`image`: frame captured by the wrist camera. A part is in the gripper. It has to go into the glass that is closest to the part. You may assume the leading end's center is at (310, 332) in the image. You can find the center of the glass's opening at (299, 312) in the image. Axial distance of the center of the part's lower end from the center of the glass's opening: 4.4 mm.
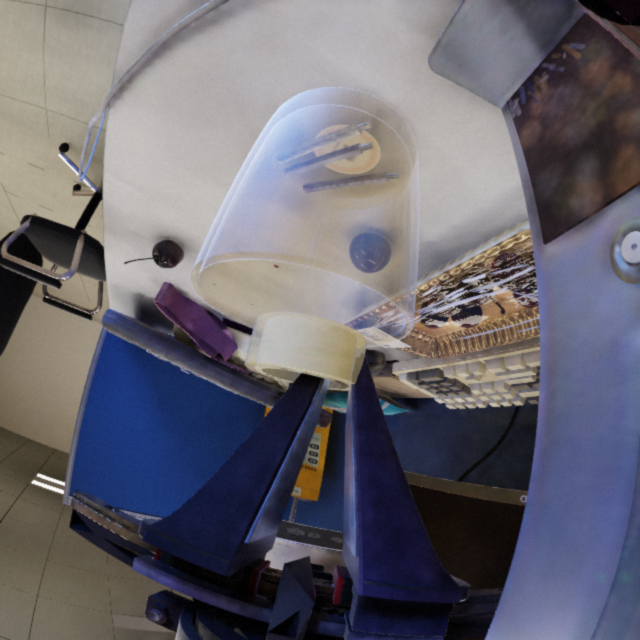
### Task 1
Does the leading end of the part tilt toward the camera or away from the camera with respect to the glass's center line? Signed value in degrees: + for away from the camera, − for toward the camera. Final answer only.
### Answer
-1
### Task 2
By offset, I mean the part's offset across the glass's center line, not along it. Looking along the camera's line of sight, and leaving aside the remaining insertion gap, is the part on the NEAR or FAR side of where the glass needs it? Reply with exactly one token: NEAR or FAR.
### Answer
FAR
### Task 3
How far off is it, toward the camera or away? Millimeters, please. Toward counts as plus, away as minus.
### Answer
-6 mm
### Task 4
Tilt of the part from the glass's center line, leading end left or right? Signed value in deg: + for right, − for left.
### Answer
-1
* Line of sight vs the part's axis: 75°
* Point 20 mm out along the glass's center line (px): (286, 367)
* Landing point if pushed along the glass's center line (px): (313, 321)
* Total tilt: 1°
